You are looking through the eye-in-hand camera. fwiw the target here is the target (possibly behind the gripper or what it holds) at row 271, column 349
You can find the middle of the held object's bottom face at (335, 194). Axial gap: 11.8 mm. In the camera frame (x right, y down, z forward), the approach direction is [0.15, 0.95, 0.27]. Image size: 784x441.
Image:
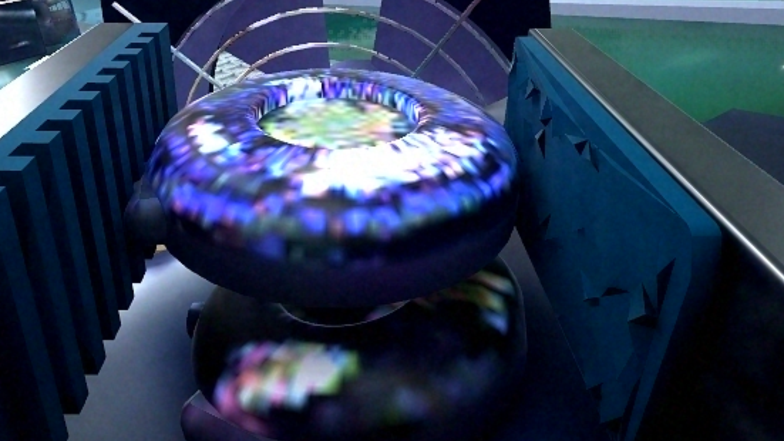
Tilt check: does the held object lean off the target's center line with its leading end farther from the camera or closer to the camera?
farther
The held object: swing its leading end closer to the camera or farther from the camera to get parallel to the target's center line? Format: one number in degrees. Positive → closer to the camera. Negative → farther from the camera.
6
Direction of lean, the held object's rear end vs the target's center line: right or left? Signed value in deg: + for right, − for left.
10
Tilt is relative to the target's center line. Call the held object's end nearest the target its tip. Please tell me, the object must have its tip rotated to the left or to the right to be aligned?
To the right.
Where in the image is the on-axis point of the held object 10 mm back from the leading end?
(337, 124)
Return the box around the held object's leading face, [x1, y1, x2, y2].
[153, 124, 514, 320]
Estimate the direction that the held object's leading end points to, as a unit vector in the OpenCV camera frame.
[-0.03, 0.94, 0.35]
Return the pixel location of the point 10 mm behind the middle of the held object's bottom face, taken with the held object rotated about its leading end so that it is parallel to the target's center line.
(323, 122)
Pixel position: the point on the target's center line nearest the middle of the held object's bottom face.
(335, 193)
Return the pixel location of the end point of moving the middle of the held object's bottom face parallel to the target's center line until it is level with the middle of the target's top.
(350, 273)
